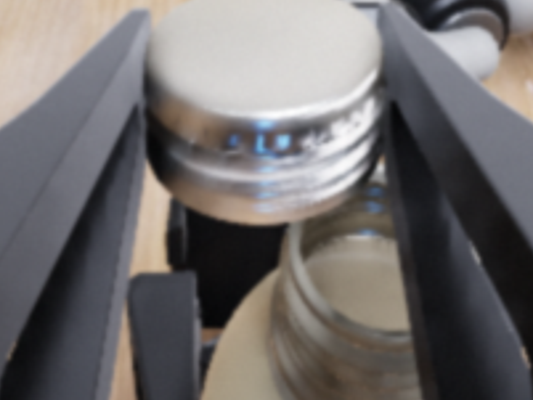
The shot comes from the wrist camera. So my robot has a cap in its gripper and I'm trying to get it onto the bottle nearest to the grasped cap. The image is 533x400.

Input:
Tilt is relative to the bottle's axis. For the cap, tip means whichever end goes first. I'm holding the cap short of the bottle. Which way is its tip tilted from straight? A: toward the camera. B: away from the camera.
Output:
A
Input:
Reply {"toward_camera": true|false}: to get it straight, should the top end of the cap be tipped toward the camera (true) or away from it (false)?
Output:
{"toward_camera": true}
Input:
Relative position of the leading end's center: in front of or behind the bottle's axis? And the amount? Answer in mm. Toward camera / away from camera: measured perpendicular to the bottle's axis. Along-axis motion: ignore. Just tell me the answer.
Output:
0.7 mm behind
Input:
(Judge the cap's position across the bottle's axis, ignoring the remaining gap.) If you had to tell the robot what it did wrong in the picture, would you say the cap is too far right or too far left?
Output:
I'd say it's too far left.
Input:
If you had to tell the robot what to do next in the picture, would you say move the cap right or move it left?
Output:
I'd say move it right.
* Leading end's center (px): (264, 128)
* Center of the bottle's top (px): (382, 240)
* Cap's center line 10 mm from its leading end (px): (264, 75)
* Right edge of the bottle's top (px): (480, 251)
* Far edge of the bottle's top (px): (380, 160)
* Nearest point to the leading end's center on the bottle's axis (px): (393, 145)
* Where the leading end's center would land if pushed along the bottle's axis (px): (263, 222)
